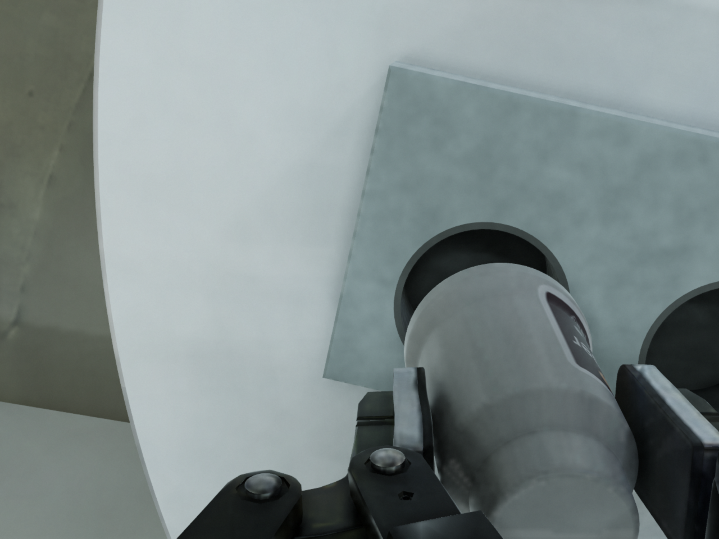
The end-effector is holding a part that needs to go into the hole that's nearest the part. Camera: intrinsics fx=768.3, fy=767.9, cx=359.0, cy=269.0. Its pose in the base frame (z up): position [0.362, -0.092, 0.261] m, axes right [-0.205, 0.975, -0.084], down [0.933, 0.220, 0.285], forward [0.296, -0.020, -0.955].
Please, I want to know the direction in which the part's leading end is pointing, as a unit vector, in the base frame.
[-0.06, -0.08, -1.00]

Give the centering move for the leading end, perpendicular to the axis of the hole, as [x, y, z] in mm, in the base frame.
[0.5, -1.1, 0.0]

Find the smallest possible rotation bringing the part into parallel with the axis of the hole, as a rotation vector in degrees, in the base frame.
[5, -3, 0]

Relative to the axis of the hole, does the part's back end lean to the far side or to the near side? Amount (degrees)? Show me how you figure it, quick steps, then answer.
Leading end at [493, 346]
50 mm back along its center line: [532, 463]
If it were straight, that would be at [515, 445]
The difference has a component of 20.4 px to the far side
At about 4.67 px/mm, that's 20.4 / 4.67 = 4.4 mm
Its back end leans asin(4.4 / 50) = 5° that way, so its leading end points to the near side
Final answer: 5° to the far side

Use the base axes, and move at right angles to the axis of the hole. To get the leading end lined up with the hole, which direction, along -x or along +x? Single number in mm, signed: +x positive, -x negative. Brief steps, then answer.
Move right ≈ -1.2 mm, along [-0.43, 0.90, 0.00]
Move to the far side ≈ 0.0 mm, along [0.90, 0.43, 0.00]
x: -1.2 × -0.43 + 0.0 × 0.9 = 0.5 mm
Final answer: 0.5

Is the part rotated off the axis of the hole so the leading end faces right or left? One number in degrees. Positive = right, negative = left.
-3

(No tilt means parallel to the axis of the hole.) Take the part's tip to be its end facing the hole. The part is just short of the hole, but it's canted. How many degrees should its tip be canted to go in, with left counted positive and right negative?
-3°

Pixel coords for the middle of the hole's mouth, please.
[481, 307]

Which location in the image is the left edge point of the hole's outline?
[401, 323]

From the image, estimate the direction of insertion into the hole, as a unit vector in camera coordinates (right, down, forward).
[0.08, -0.28, 0.95]

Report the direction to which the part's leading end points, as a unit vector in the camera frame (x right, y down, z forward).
[0.02, -0.36, 0.93]

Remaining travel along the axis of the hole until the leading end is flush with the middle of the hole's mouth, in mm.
30.0 mm

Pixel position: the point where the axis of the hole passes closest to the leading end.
[489, 347]
